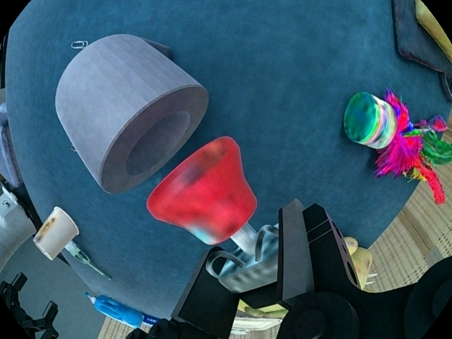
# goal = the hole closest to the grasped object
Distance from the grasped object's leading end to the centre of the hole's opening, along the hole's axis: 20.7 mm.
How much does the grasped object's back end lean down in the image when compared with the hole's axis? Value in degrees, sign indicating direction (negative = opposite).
5
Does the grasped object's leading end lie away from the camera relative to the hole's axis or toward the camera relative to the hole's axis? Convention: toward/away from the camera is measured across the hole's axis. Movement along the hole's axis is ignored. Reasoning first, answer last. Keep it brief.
Leading end at [186, 170], hole at [159, 144]
Gap along the axis ≈ 20.7 mm
Pushed straight in, it lands at [150, 132]
Its miss has a component of 14.6 px toward the camera
Scale that way ≈ 0.87 px/mm
Offset = 14.6 / 0.87 = 16.8 mm
Answer: toward
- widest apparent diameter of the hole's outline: 86 px
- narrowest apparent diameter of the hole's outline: 31 px
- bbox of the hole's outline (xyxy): [125, 110, 190, 175]
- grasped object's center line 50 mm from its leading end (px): [271, 264]
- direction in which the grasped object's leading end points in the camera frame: [-0.65, -0.76, 0.01]
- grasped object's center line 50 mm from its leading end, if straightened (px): [279, 256]
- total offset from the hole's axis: 16.8 mm
